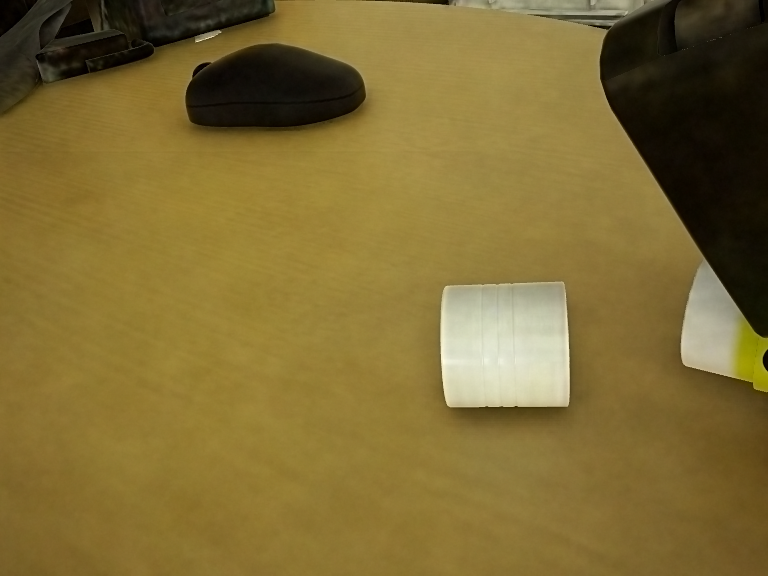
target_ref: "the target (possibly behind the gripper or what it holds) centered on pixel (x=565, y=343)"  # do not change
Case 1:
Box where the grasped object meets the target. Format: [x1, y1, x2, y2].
[408, 90, 768, 450]
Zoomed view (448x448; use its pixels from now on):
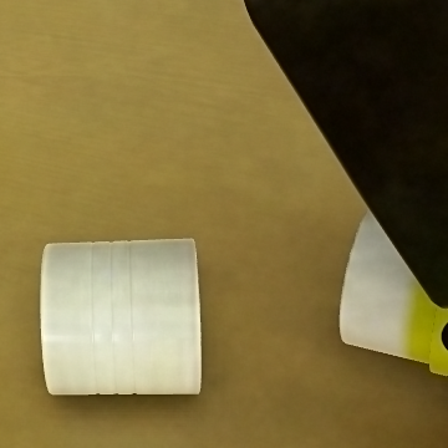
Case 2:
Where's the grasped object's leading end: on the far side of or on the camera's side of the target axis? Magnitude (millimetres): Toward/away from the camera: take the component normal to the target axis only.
Hard to tell from this view: somewhere between 21.0 mm to the camera's side and 1.0 mm to the camera's side. A closer look or another angle would help.
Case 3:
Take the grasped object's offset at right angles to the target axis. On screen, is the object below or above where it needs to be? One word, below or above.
above
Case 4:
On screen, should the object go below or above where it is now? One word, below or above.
below
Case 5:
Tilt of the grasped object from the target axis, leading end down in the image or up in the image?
Up
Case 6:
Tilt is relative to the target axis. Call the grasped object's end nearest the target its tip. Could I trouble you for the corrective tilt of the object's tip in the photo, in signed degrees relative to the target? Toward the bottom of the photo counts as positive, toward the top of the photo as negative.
+14.4°
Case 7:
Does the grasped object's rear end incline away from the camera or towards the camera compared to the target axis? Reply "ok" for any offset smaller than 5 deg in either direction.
Towards
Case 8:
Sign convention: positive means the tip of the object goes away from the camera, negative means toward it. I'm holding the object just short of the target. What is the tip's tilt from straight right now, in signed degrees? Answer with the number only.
22.3
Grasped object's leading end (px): (361, 271)
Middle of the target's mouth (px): (196, 315)
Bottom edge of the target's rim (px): (199, 387)
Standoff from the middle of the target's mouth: 29.0 mm
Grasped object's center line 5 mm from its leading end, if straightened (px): (390, 270)
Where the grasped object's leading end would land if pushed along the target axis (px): (196, 275)
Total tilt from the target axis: 26.3 deg
